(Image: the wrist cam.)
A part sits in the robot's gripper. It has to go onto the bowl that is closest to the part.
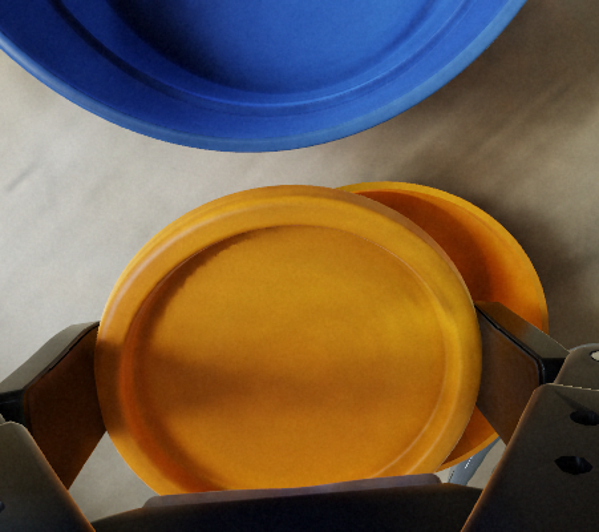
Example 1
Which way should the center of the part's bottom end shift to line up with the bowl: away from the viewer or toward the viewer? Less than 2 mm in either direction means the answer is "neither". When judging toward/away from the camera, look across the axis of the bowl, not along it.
neither

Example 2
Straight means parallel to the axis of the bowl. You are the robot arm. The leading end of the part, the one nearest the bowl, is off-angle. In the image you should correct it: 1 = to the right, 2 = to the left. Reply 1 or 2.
1

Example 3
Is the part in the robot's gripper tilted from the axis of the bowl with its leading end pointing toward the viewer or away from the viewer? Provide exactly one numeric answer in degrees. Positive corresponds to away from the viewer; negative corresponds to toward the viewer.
-1

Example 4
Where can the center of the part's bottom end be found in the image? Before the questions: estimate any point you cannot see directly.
[294, 368]

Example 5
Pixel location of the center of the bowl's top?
[379, 345]

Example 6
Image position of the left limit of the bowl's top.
[211, 339]

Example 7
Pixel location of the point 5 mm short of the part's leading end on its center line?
[294, 381]

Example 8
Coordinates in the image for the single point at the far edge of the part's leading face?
[292, 520]

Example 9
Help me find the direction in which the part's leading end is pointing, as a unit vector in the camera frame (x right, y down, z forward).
[-0.10, -0.33, 0.94]

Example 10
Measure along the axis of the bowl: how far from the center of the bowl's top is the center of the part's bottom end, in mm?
10 mm

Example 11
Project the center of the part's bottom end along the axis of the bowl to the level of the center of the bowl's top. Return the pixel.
[298, 347]
